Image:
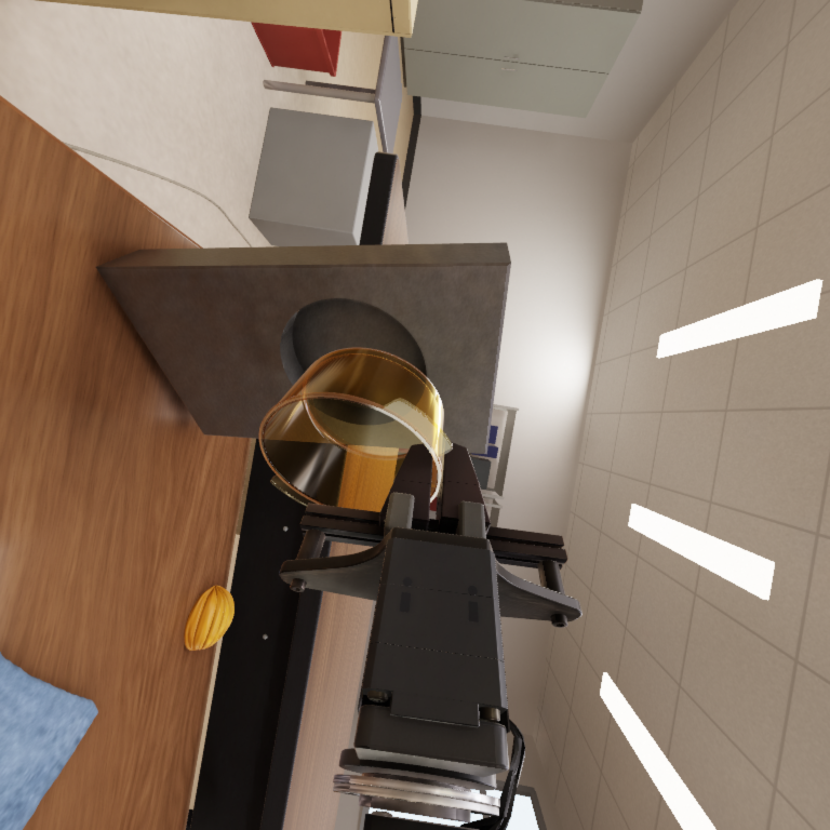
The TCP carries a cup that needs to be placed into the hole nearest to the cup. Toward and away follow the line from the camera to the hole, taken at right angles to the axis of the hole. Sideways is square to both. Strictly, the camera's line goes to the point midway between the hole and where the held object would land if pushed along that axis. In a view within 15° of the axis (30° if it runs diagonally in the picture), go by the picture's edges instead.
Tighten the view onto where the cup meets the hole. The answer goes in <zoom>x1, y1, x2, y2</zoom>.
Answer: <zoom>230, 220, 560, 550</zoom>
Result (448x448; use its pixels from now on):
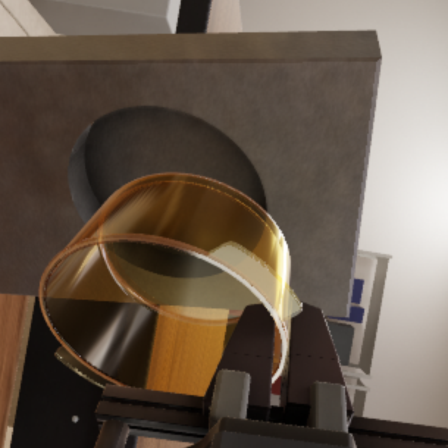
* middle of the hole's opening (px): (166, 204)
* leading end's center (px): (193, 257)
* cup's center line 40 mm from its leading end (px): (162, 335)
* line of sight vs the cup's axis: 45°
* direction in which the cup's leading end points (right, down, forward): [0.17, -0.66, 0.73]
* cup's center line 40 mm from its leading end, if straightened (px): (165, 334)
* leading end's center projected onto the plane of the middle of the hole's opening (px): (206, 222)
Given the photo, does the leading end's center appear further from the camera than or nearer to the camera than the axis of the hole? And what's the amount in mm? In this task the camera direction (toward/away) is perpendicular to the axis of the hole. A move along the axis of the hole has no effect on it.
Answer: further, 0.4 mm
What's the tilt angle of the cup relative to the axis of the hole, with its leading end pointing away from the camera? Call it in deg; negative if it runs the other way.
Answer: -1
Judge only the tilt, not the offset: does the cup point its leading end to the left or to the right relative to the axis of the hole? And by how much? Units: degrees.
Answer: right, 1°
